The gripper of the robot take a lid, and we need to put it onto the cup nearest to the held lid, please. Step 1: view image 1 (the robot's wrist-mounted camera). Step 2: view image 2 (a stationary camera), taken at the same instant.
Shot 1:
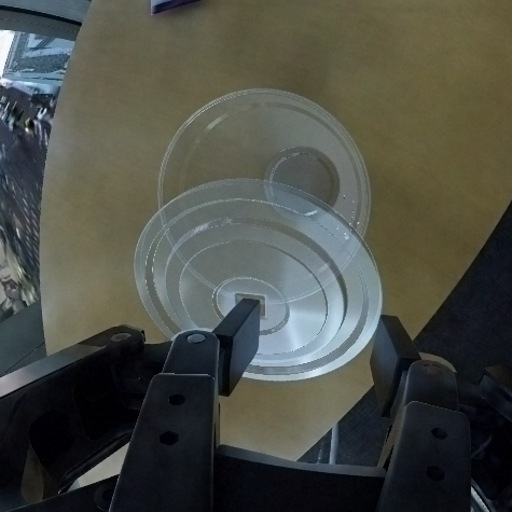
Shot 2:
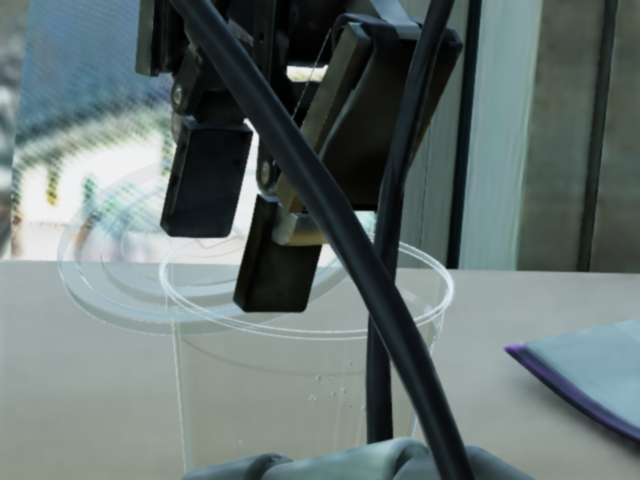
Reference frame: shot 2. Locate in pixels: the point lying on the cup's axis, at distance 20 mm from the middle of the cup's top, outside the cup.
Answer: (310, 217)
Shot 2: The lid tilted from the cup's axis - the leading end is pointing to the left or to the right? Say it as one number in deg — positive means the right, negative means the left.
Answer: 12
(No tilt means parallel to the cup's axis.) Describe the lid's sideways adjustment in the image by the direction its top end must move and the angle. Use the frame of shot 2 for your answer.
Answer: Right, 12°
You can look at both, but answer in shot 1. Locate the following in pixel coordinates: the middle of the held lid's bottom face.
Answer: (252, 299)
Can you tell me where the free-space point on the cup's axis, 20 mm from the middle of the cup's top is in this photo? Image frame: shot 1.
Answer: (234, 207)
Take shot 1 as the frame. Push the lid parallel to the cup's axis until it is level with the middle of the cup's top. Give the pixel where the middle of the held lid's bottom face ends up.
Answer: (265, 282)
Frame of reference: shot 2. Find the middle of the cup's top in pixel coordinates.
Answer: (306, 275)
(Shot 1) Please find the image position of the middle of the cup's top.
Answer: (252, 200)
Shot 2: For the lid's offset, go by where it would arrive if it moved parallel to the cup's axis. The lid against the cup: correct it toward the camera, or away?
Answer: away
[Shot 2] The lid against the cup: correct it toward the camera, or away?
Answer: away
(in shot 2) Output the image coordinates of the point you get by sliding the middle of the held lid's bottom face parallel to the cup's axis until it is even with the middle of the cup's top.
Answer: (214, 296)
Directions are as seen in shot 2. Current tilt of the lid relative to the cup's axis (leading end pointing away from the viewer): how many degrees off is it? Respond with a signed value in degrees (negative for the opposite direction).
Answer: 12
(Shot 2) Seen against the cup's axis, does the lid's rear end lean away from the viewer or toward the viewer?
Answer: Toward
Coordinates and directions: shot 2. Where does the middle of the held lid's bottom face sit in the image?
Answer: (217, 243)
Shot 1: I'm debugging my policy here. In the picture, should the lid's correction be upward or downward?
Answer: Upward
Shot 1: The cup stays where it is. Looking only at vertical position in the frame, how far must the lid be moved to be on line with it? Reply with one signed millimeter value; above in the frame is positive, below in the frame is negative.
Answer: +36.3 mm
